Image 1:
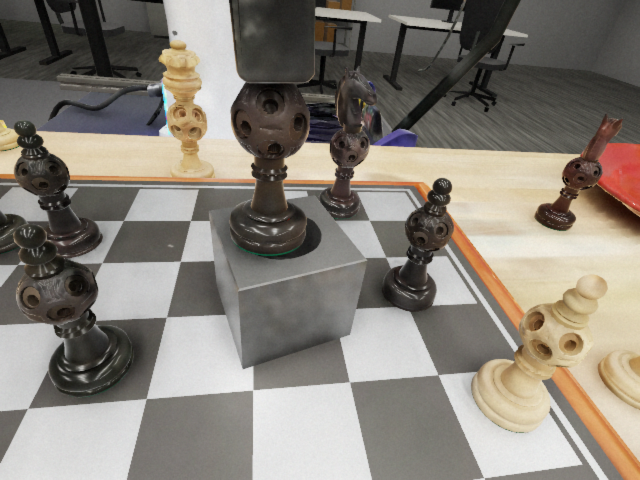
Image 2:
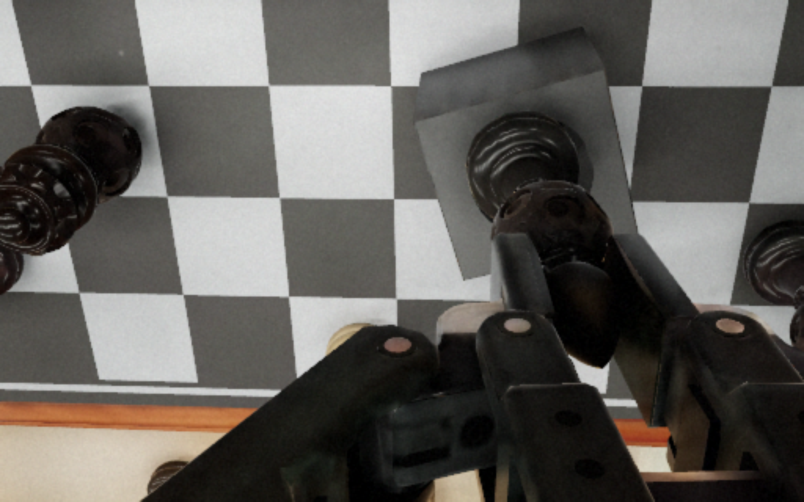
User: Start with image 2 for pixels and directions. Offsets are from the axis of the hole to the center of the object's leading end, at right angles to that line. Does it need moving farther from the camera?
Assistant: Yes.
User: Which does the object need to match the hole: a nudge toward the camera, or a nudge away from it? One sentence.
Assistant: It needs a nudge away from the camera.
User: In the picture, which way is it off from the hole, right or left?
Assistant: left
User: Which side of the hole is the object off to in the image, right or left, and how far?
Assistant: Left, 2.8 mm
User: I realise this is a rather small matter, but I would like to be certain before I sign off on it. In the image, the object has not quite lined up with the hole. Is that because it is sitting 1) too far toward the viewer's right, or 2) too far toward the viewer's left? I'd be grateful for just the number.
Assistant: 2
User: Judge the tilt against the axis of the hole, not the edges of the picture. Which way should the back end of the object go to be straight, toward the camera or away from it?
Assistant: Toward the camera, by 3°.
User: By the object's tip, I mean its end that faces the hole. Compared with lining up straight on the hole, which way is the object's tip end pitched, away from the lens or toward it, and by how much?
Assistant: Toward the lens, 3°
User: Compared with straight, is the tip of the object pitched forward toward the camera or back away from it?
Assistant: The tip is pitched forward toward the camera.
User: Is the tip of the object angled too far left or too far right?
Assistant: Too far left
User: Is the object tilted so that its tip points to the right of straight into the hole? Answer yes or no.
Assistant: no
